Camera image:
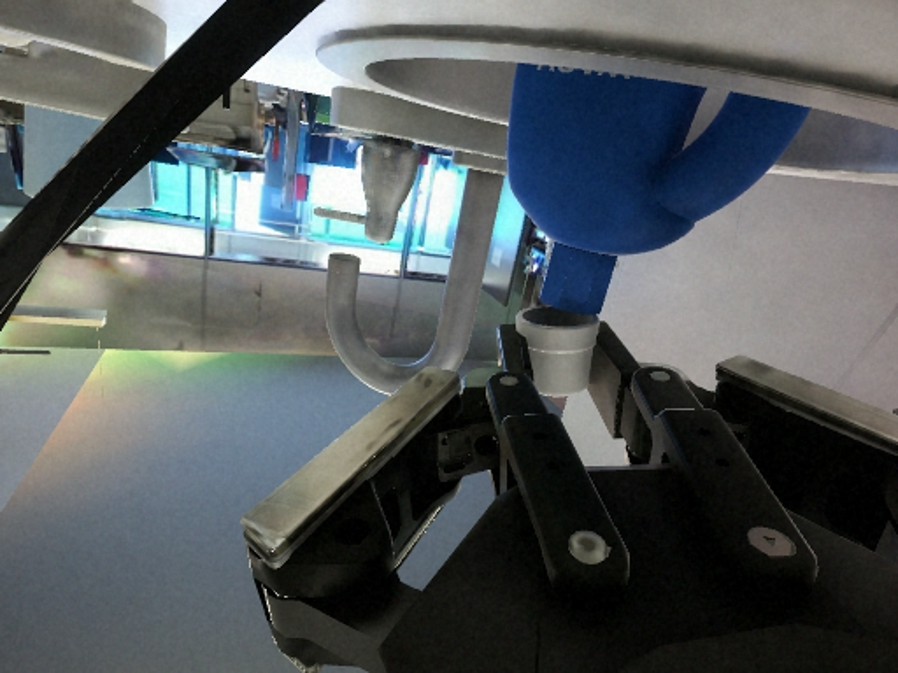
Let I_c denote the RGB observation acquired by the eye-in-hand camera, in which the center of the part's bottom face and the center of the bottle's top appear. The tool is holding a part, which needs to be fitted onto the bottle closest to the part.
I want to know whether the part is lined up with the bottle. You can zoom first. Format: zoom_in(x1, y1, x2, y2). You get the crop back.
zoom_in(480, 240, 660, 420)
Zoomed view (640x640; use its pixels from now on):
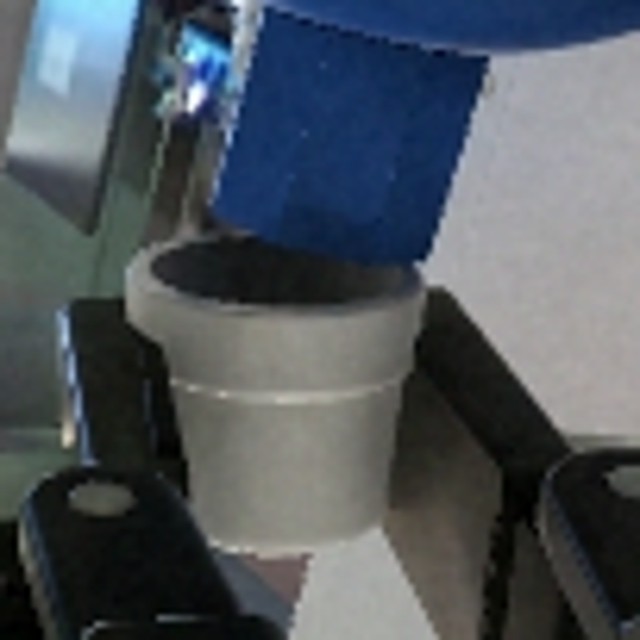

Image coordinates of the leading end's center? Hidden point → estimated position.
[274, 269]

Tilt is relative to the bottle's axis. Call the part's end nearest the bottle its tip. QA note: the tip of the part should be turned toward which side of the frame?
Right

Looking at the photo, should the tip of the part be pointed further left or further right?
It should be pointed further right.

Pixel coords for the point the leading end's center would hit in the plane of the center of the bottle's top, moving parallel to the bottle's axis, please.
[285, 229]

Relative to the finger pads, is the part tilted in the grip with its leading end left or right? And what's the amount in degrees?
1 degree right

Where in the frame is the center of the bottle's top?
[317, 228]

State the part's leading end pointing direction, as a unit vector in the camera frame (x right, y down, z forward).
[-0.02, -0.95, -0.32]

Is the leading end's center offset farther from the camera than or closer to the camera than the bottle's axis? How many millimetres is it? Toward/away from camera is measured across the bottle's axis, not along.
Hard to tell from this view: probably between 5.0 mm closer and 6.0 mm farther. A closer look or another angle would help.

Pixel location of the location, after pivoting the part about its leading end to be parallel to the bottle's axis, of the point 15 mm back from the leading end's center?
[232, 425]

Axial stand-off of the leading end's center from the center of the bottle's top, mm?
3.7 mm
